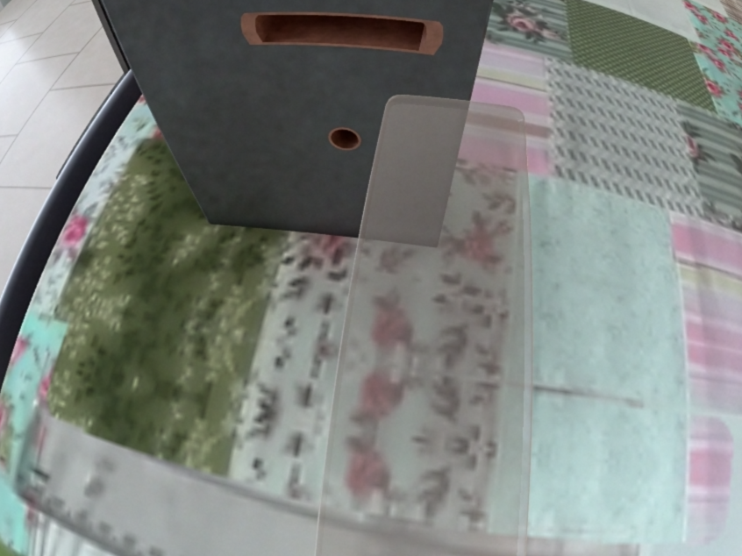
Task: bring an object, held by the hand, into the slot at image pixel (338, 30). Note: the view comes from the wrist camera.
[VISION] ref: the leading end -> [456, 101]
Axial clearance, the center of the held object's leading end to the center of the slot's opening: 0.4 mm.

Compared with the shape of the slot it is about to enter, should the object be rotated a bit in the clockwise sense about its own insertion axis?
Yes
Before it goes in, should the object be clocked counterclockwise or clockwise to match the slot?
clockwise
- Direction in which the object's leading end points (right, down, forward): [0.08, -0.94, 0.34]
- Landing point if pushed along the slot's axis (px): [456, 100]
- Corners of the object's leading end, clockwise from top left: [390, 92], [522, 106], [520, 113], [390, 100]
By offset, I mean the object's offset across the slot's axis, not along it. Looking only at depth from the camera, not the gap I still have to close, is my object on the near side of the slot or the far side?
It's on the far side.
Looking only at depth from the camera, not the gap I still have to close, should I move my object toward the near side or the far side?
Toward the near side.
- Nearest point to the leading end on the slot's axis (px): [337, 31]
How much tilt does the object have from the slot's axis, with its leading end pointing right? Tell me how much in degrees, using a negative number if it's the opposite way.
-1
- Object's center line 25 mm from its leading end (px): [449, 189]
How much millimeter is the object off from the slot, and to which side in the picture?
27.2 mm to the right
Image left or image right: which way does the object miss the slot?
Image right
